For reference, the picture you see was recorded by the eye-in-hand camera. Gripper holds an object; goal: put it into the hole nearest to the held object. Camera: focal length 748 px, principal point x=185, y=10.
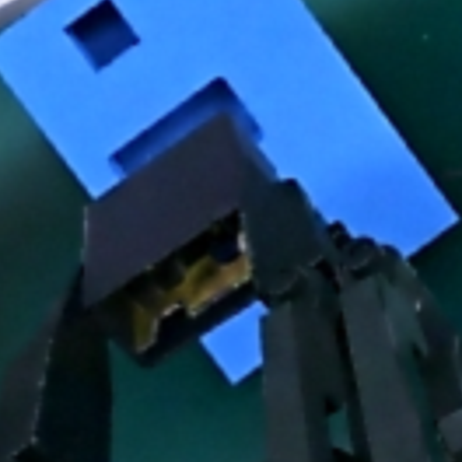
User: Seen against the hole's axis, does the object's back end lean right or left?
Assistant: Right

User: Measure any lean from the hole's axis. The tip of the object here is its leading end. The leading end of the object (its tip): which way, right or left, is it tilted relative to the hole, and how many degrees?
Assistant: Left, 5°

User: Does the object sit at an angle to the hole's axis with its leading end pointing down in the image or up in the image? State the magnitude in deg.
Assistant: Up, 20°

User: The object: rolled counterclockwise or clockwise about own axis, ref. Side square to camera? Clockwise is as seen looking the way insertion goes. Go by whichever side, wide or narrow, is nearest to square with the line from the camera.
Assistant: Counterclockwise

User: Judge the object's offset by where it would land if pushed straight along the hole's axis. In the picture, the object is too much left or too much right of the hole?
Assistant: Too much left

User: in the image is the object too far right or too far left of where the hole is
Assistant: too far left

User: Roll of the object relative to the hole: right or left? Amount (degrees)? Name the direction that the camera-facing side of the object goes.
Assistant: Left, 1°

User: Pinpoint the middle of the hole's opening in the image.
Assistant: x=186, y=148

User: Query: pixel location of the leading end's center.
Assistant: x=180, y=186

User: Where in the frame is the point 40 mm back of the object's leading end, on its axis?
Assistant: x=197, y=288

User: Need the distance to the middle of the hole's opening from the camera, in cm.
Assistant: 26.9 cm

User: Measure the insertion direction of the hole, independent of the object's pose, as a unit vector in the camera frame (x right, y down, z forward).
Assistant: [-0.02, -0.04, 1.00]

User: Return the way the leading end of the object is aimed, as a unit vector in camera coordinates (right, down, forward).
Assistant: [-0.11, -0.37, 0.92]

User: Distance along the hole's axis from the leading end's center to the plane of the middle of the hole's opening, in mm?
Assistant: Hard to tell from nearly end-on: roughly 45 to 73 mm. A look from the side would settle it.

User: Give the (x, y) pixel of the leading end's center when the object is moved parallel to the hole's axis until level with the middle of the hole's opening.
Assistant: x=178, y=144
